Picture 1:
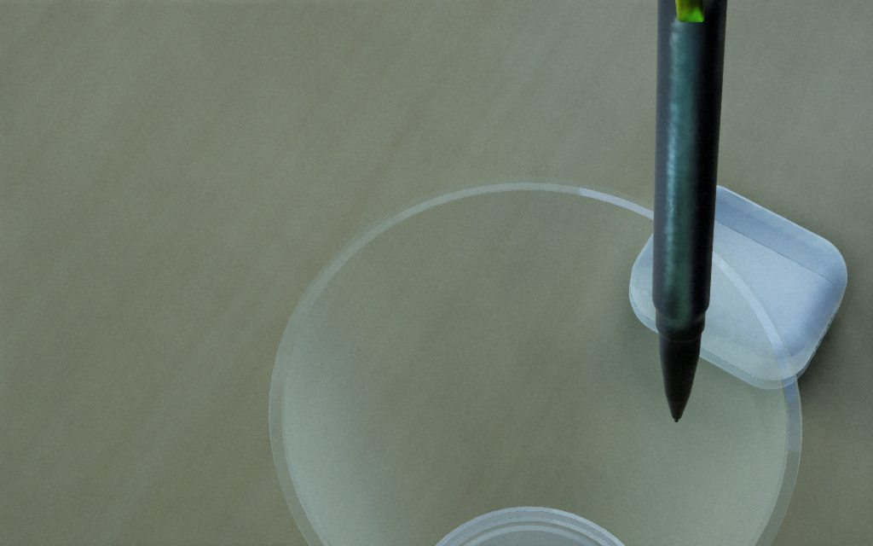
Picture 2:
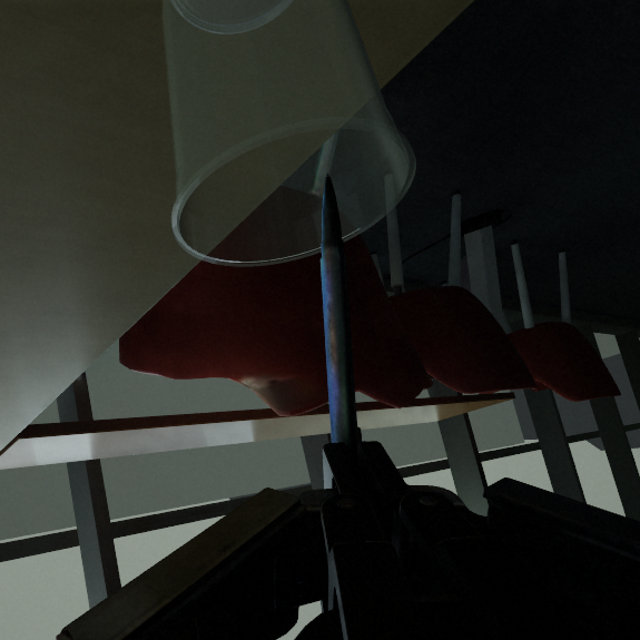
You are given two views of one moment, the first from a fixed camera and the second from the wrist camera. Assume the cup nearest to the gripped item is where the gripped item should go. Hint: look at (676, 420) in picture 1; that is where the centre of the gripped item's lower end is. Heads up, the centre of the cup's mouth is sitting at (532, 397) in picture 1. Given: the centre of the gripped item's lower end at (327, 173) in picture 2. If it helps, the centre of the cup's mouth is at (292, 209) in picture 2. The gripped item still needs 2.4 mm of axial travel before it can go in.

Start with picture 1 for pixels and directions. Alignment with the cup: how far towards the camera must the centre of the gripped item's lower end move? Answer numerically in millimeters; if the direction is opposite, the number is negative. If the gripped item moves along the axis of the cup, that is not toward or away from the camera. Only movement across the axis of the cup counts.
-2.5
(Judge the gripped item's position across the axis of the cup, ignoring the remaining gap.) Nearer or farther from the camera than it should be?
nearer
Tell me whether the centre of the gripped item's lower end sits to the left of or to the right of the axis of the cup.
right
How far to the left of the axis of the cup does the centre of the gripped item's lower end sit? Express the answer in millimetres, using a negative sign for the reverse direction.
-24.8
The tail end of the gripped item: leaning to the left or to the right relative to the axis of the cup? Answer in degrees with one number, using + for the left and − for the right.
+5
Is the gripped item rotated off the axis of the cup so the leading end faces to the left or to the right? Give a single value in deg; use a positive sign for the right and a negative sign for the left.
+5
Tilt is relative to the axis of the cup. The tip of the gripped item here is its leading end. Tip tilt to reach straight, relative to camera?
8° away from the camera.
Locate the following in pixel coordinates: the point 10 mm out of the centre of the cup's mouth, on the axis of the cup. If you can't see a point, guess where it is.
(533, 368)
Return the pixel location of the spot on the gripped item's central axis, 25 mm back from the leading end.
(678, 325)
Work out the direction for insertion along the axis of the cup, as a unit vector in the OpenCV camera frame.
[0.03, 0.55, 0.84]
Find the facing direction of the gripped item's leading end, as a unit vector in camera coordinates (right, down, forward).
[0.10, 0.67, 0.73]
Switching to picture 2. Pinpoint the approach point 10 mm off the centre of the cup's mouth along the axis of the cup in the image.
(297, 232)
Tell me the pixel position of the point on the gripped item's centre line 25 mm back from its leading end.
(331, 241)
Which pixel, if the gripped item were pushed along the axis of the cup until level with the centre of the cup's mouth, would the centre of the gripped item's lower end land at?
(326, 167)
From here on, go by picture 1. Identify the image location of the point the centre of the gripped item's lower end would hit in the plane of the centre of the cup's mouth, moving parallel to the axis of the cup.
(675, 427)
